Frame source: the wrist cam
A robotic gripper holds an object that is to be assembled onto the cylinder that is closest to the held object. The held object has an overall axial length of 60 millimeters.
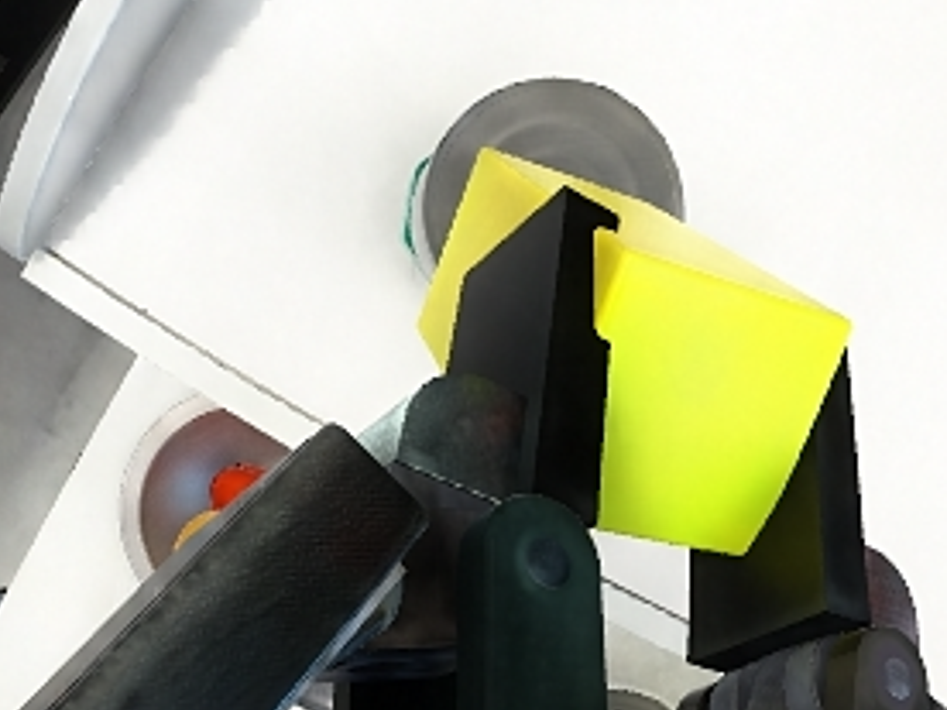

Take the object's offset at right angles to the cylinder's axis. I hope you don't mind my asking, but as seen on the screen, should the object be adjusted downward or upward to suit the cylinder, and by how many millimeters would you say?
Upward, 8.1 mm

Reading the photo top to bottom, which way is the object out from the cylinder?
Toward the bottom

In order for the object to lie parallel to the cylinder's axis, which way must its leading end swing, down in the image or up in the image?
Down

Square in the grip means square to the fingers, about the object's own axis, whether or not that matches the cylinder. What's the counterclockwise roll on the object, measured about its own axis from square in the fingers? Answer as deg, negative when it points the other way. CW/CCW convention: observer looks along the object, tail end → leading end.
10

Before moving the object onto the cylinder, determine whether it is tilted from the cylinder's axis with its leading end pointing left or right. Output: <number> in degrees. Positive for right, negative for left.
-8

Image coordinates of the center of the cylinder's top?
(552, 213)

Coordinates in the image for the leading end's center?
(534, 264)

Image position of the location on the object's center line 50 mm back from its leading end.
(659, 384)

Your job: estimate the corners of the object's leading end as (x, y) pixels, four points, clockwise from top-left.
(480, 144), (650, 203), (583, 375), (413, 328)

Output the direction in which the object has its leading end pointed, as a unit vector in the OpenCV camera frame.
[-0.30, -0.18, 0.94]

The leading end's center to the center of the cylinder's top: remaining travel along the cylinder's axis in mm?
Can't tell exactly when looking along the axis: about 3 to 22 mm. A side view would help.

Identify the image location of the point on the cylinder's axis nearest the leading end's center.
(561, 212)

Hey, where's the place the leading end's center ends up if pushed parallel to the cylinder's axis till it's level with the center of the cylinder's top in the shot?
(526, 264)
